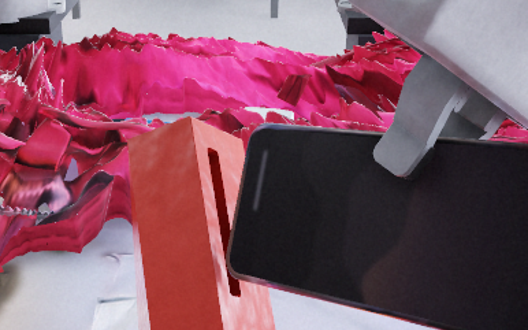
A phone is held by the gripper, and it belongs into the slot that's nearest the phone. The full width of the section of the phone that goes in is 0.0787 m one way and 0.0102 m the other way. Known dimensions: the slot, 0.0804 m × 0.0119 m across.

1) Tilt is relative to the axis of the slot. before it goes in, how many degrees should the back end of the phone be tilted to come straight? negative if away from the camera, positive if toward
-11°
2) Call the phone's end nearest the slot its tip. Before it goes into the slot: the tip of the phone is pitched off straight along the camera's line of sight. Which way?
Away from the lens
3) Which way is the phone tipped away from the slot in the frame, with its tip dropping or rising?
rising
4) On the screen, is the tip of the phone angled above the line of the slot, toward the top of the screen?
Yes
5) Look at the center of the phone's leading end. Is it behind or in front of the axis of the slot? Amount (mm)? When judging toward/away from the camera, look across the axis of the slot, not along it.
In front, 10.8 mm
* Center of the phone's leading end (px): (240, 199)
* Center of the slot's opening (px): (223, 220)
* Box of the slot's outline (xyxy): [206, 146, 241, 297]
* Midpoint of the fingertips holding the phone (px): (400, 176)
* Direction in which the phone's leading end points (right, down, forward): [-0.77, -0.09, 0.64]
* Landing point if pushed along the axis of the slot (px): (210, 208)
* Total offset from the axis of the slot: 13.3 mm
